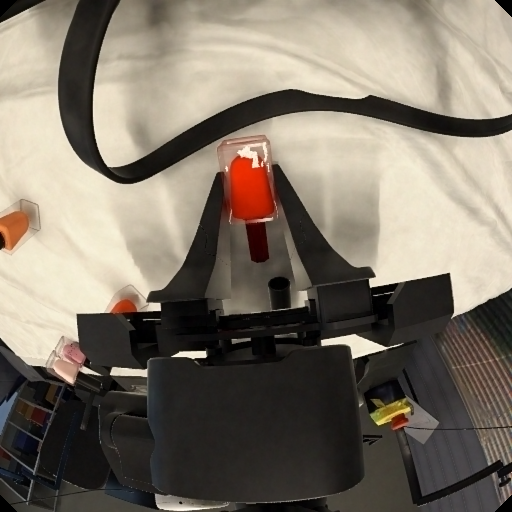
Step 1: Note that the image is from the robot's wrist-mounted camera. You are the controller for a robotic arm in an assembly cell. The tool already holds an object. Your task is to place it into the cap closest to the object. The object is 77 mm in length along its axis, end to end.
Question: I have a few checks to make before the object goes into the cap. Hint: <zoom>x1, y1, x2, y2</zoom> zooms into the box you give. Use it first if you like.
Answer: <zoom>190, 180, 330, 320</zoom>
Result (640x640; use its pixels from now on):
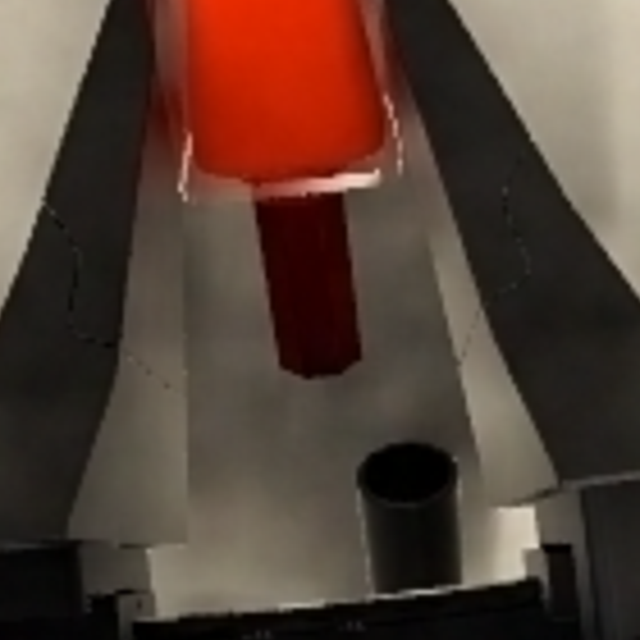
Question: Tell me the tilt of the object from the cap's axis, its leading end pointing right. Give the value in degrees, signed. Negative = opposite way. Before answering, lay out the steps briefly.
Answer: Leading end at (320, 353)
50 mm back along its center line: (273, 23)
If it were straight, that would be at (271, 22)
The difference has a component of 2.9 px right
At about 8.04 px/mm, that's 2.9 / 8.04 = 0.4 mm
Its back end leans asin(0.4 / 50) = 0° that way
=> 0
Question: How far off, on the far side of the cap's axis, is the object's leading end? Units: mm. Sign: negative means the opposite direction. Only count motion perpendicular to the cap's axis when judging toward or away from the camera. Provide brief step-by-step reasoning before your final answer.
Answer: Leading end at (320, 353), cap at (407, 472)
Gap along the axis ≈ 27.0 mm
Pushed straight in, it lands at (340, 492)
Its miss has a component of 11.3 px to the near side
Scale that way ≈ 4.04 px/mm
Offset = 11.3 / 4.04 = 2.8 mm
=> -2.8
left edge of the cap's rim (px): (363, 478)
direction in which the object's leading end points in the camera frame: [0.12, 0.82, 0.56]
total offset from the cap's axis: 11.3 mm
